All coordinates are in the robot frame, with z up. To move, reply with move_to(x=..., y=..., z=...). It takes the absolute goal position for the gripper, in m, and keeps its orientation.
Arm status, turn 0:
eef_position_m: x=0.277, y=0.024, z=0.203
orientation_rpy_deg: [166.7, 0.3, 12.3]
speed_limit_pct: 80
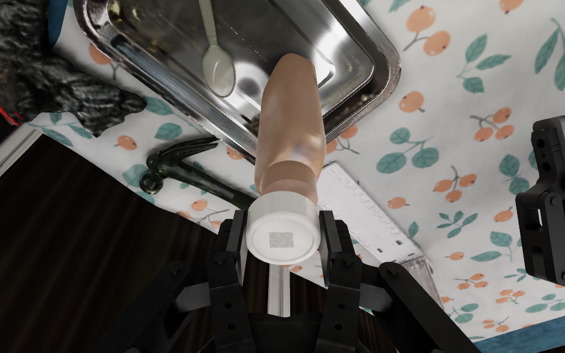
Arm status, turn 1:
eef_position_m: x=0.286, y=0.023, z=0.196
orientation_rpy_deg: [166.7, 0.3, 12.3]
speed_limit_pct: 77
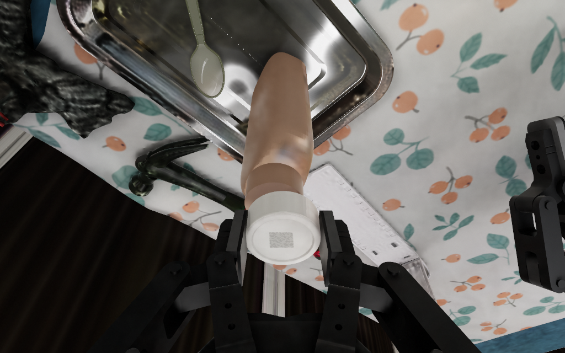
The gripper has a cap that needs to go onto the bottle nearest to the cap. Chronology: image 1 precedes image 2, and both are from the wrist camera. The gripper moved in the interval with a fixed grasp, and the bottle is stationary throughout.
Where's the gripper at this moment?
x=0.286, y=0.023, z=0.196
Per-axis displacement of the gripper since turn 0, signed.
x=0.009, y=-0.001, z=-0.007
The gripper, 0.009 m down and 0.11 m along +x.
move_to(x=0.396, y=0.023, z=0.187)
